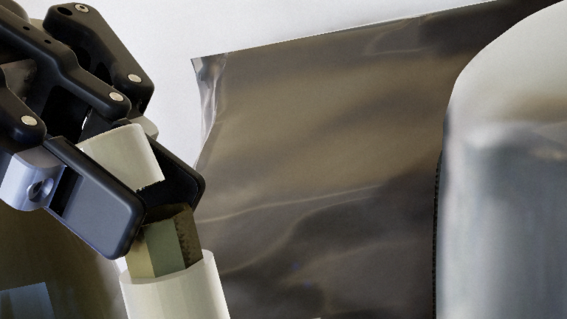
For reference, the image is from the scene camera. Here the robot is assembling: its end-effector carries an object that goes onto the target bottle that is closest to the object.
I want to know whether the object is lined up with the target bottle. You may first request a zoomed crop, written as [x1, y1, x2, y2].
[50, 100, 250, 300]
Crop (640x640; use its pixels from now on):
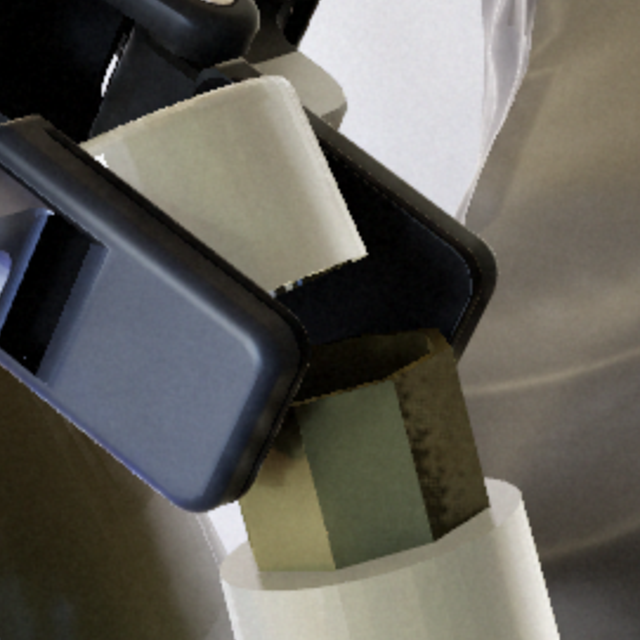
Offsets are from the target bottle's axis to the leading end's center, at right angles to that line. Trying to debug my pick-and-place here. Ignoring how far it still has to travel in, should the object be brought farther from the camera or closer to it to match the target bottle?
Closer
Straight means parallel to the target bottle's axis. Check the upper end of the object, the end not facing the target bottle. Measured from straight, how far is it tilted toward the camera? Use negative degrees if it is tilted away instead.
-13°
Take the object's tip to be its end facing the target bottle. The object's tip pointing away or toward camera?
toward
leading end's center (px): (223, 314)
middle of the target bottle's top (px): (328, 368)
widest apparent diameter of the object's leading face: 313 px
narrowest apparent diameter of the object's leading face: 9 px
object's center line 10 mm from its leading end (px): (184, 221)
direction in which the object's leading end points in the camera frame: [0.39, 0.92, 0.00]
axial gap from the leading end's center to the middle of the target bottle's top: 7.1 mm
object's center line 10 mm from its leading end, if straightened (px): (198, 218)
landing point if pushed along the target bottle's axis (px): (241, 381)
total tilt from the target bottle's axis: 15°
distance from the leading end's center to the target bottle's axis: 9.4 mm
